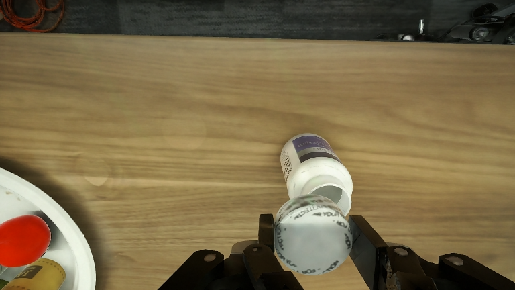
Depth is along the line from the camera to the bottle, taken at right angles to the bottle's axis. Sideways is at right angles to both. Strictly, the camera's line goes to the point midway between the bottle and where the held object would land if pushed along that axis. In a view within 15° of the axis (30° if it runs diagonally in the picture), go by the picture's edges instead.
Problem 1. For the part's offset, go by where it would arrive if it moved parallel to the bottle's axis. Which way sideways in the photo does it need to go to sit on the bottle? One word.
right
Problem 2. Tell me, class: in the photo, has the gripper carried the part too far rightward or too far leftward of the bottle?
It has carried it too far leftward.
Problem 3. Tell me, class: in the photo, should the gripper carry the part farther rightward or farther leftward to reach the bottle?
It should carry it farther rightward.
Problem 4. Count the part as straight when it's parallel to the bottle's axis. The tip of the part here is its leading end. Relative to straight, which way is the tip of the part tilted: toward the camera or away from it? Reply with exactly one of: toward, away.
away
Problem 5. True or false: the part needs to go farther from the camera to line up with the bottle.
True
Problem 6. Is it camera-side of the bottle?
Yes.
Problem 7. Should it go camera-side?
No.
